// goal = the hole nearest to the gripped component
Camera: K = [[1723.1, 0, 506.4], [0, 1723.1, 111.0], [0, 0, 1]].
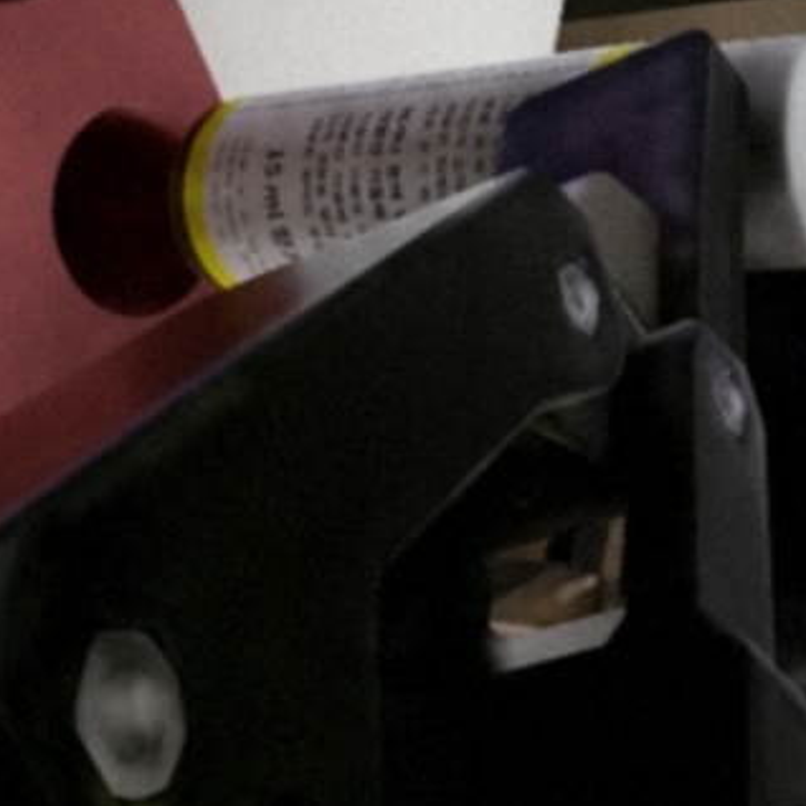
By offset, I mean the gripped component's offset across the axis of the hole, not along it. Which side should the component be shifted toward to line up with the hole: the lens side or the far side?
the lens side

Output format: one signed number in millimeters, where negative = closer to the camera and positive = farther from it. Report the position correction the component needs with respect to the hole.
-5

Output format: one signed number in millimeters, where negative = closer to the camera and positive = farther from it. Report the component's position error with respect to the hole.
5
